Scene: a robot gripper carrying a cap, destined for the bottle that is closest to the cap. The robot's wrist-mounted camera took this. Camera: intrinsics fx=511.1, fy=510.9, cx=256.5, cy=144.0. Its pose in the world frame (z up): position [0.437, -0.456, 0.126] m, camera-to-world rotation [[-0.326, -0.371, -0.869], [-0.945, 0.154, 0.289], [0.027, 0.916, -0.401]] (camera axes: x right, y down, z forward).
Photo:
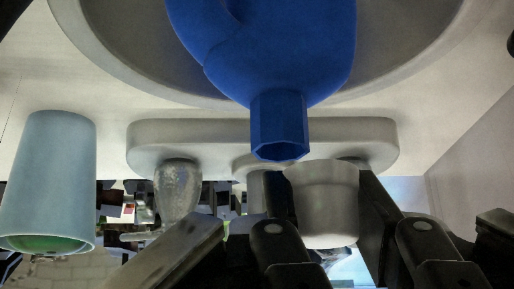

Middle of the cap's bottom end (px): [319, 173]
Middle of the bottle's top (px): [280, 152]
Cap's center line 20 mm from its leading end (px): [324, 232]
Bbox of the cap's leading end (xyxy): [281, 158, 358, 185]
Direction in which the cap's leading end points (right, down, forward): [-0.02, -0.91, 0.41]
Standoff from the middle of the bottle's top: 9.2 mm
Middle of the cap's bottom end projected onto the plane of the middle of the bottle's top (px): [317, 147]
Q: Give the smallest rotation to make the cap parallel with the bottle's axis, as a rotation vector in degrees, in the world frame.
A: [0, 0, 0]
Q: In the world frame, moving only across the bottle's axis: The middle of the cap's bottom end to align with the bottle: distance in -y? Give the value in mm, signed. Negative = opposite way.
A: -12.8
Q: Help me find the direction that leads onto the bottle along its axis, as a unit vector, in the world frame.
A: [0.00, 0.00, -1.00]
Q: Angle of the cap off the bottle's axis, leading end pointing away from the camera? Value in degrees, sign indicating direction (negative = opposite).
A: 0
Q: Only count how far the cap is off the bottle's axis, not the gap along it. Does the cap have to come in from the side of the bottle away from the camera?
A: No
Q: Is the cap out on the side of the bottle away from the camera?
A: No
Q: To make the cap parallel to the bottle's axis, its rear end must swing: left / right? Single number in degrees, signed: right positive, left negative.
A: 0
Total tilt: 1 degree
